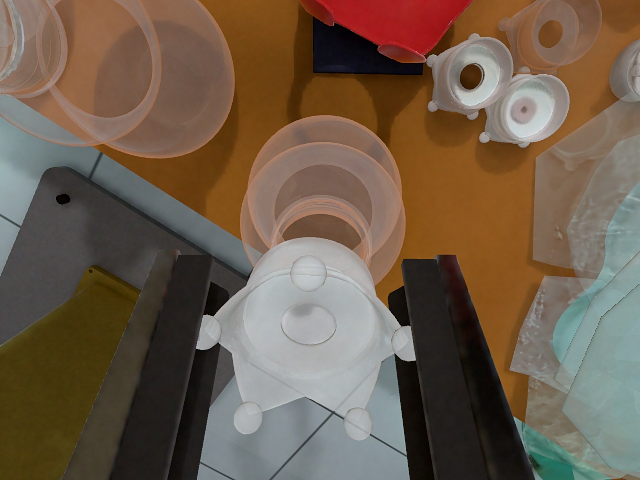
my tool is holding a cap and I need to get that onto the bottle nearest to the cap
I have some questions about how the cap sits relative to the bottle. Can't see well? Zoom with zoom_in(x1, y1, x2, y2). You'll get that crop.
zoom_in(190, 140, 430, 380)
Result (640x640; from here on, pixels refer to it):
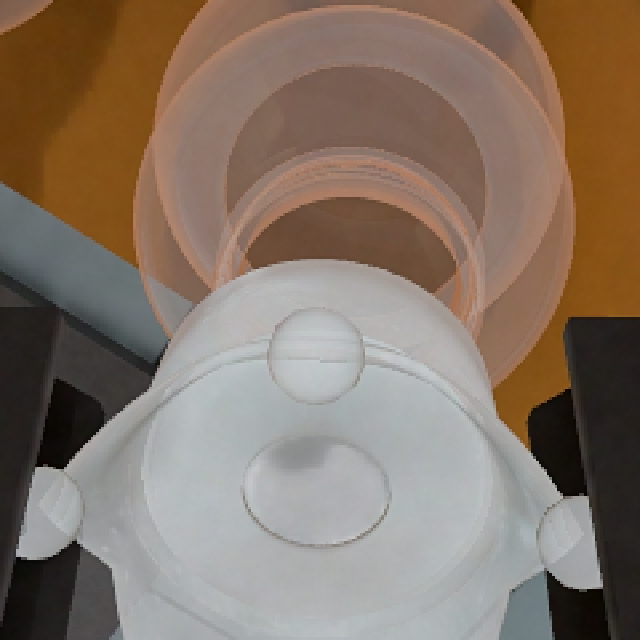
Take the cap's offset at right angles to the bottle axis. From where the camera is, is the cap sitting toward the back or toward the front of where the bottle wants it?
back
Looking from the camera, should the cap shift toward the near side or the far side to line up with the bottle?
Near side
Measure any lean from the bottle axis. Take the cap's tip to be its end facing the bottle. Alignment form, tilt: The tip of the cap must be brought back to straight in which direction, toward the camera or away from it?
The tip must be brought back 5° away from the camera.
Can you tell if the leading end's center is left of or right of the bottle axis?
Left
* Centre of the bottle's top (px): [346, 311]
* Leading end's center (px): [323, 411]
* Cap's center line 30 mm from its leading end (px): [306, 607]
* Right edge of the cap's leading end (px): [489, 424]
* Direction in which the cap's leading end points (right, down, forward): [0.03, -0.41, 0.91]
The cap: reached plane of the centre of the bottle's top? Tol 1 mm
No
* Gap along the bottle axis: 21.4 mm
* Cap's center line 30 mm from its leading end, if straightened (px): [305, 582]
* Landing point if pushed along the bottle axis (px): [331, 336]
